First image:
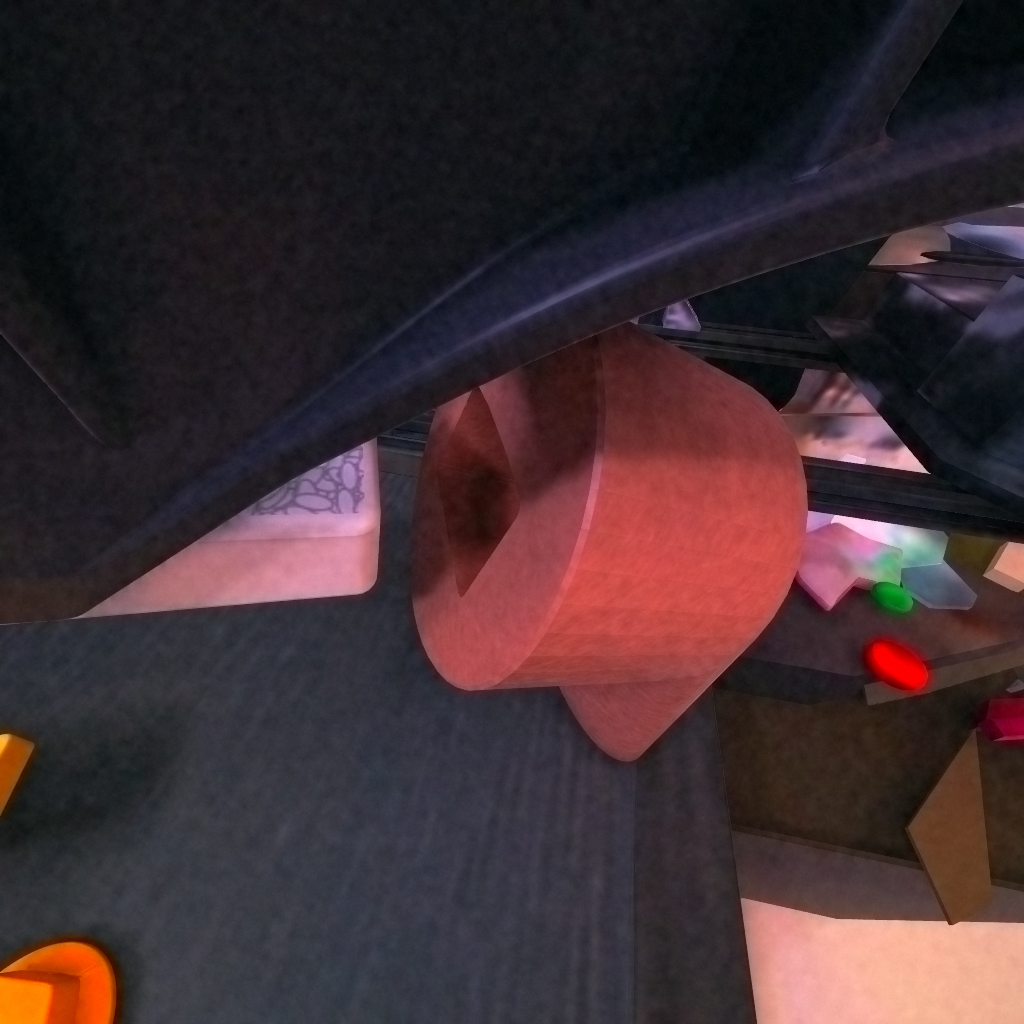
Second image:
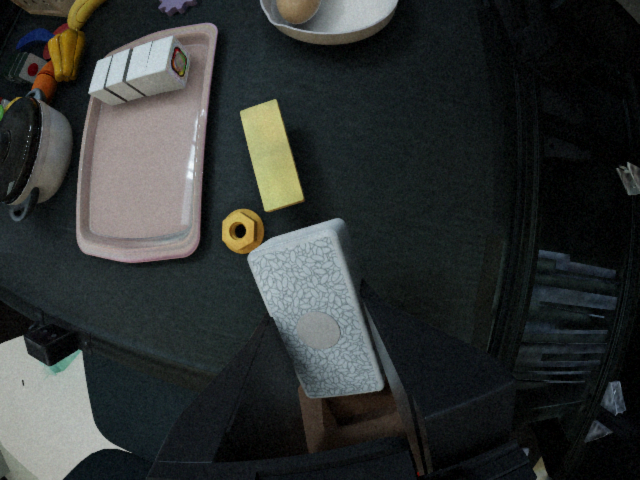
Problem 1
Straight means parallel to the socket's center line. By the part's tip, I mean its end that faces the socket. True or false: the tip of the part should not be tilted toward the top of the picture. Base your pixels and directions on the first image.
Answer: True
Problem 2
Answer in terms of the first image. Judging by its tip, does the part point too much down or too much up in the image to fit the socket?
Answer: up
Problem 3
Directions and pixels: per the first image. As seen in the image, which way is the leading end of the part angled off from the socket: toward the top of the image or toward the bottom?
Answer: top
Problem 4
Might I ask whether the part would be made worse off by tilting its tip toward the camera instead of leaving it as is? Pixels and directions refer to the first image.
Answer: Yes
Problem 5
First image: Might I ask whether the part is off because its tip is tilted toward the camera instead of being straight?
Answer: Yes
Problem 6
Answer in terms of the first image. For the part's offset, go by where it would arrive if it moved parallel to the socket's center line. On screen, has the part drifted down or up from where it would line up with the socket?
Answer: Down
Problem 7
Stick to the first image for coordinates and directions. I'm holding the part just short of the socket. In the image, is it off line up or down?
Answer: down
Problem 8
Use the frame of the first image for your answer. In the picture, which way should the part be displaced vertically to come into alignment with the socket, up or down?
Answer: Up
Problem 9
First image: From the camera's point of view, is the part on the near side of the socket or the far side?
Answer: The far side.
